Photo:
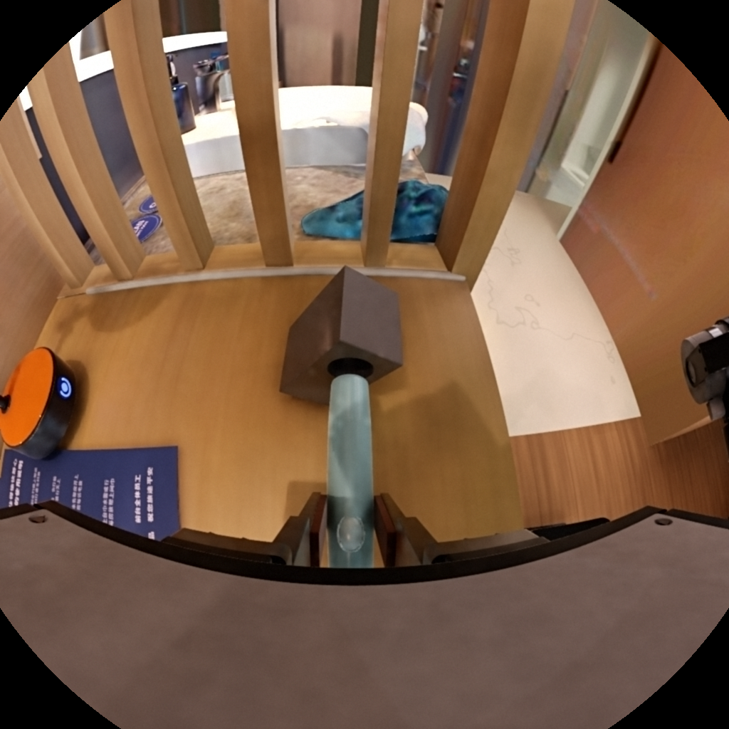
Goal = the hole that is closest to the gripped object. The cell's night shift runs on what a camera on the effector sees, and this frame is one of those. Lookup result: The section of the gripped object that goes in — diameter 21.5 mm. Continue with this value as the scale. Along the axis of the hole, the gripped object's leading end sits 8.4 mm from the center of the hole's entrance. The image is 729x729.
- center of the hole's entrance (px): (350, 369)
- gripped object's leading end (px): (349, 380)
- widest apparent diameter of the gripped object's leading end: 35 px
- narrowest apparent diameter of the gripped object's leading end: 15 px
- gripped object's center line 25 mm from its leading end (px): (349, 424)
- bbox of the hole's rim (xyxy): [327, 357, 374, 380]
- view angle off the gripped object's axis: 63.7 degrees
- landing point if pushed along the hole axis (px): (350, 367)
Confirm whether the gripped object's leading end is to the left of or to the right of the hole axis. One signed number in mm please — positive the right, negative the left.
-0.2
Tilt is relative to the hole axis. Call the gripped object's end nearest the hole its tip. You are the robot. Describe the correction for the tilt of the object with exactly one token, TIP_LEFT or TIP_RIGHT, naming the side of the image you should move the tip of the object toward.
TIP_RIGHT
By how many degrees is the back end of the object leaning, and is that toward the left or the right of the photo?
1.6°, toward the right.
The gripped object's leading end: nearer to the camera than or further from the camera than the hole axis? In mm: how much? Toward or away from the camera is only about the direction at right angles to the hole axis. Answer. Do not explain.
3.1 mm nearer
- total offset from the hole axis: 3.1 mm
